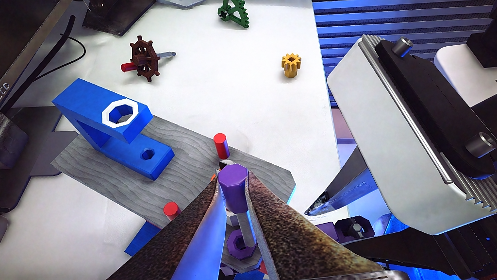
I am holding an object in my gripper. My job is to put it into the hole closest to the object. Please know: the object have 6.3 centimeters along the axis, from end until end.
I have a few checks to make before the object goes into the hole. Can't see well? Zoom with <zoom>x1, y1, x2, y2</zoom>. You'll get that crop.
<zoom>200, 180, 300, 280</zoom>
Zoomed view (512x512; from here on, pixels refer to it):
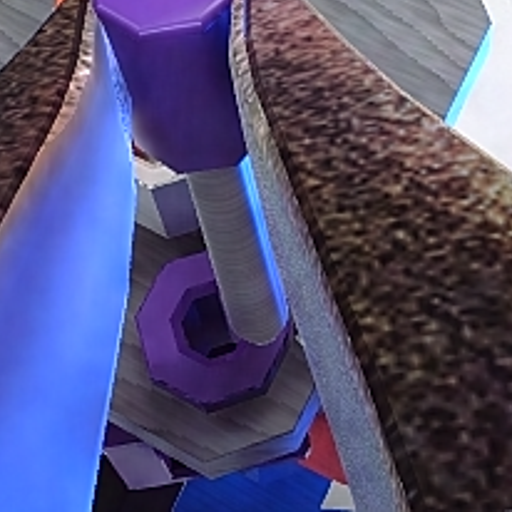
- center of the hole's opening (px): (212, 322)
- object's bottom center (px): (262, 329)
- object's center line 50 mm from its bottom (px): (191, 61)
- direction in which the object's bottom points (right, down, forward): [0.14, 0.74, 0.66]
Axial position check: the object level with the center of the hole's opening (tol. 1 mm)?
no
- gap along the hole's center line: 6.9 mm
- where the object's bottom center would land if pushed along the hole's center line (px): (266, 345)
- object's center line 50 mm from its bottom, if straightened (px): (223, 170)
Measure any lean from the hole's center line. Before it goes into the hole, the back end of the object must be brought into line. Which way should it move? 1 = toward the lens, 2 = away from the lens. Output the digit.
1
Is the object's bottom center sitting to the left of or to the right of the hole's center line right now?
right
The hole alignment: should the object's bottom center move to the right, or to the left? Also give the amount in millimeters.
left, 5.4 mm
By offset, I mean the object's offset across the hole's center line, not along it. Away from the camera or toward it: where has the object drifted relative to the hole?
Toward it
